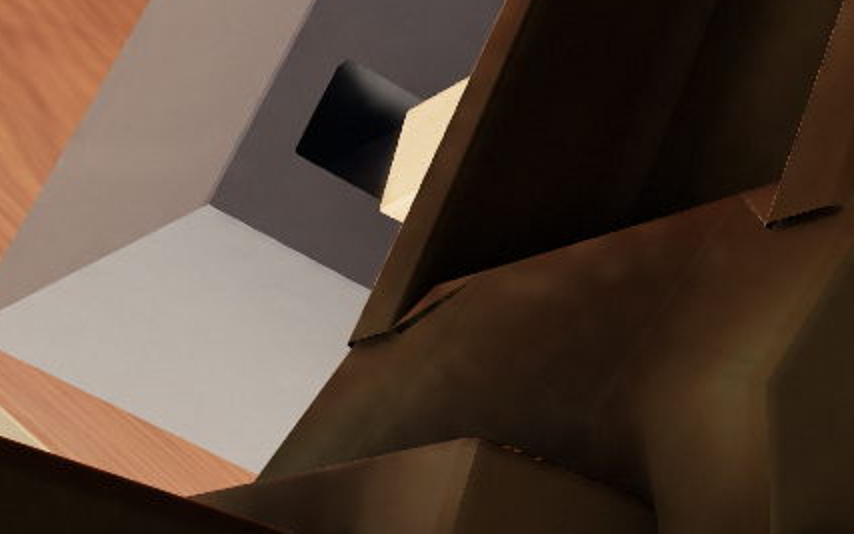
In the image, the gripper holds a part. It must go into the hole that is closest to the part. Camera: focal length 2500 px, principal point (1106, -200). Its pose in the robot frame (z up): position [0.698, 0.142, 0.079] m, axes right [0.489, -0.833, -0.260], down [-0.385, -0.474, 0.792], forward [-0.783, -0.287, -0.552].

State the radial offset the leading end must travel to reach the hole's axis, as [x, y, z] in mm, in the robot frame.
[-0.4, -2.5, -10.9]
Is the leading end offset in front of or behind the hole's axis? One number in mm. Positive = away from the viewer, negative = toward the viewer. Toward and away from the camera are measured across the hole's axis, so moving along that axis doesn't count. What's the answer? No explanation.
-10.2
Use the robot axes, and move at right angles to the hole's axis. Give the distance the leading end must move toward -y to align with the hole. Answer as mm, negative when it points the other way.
2.5
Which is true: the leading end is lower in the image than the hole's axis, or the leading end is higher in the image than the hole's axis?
Lower
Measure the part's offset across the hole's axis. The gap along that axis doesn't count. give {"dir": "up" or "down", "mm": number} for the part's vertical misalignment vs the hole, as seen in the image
{"dir": "down", "mm": 4.6}
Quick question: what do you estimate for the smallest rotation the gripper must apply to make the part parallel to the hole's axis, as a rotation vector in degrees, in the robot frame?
[0, -2, 0]
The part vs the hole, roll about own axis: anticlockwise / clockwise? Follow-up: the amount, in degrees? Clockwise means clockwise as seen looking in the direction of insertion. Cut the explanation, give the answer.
Anticlockwise, 9°
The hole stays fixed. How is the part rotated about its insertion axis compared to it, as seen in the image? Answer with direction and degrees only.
counterclockwise 9 degrees
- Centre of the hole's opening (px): (366, 130)
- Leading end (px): (444, 181)
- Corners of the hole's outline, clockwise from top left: (343, 54), (437, 108), (390, 205), (293, 152)
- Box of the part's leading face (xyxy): [374, 109, 510, 253]
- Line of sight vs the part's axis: 29°
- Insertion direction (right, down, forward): [-0.62, 0.30, 0.72]
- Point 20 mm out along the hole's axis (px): (508, 58)
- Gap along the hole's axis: 26.8 mm
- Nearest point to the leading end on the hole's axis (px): (563, 30)
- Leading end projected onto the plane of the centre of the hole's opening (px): (253, 266)
